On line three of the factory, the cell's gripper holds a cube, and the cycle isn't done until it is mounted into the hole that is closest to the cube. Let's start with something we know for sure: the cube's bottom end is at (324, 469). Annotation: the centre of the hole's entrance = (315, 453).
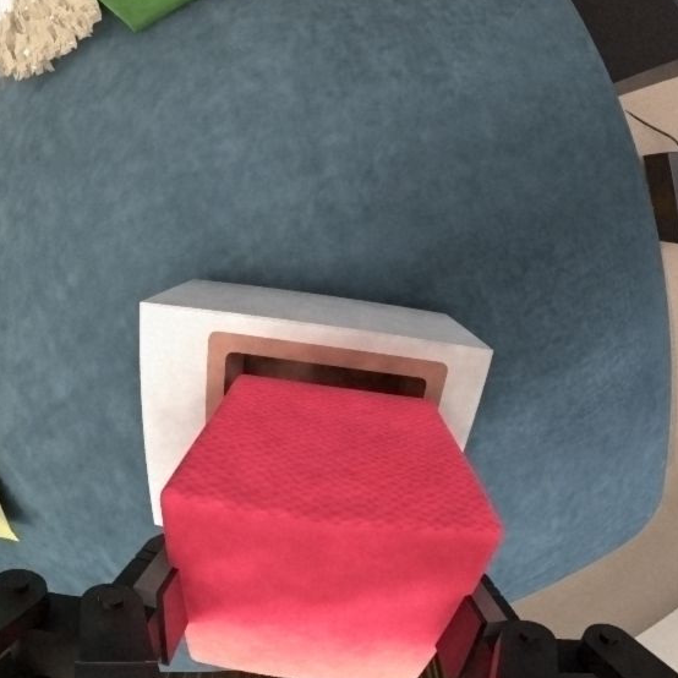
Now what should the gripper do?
Shift the cube 3.8 mm to the left and 5.9 mm nearer to the camera. Then slide it straight in.
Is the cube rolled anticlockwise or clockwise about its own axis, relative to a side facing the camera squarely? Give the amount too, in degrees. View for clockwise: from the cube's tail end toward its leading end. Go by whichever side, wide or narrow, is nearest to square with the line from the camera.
6 degrees clockwise
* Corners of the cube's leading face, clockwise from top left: (239, 371), (434, 398), (392, 541), (233, 521)
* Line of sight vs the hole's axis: 33 degrees
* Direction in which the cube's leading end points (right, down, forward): [0.01, -0.30, 0.95]
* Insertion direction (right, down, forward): [-0.01, -0.32, 0.95]
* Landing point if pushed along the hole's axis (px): (324, 466)
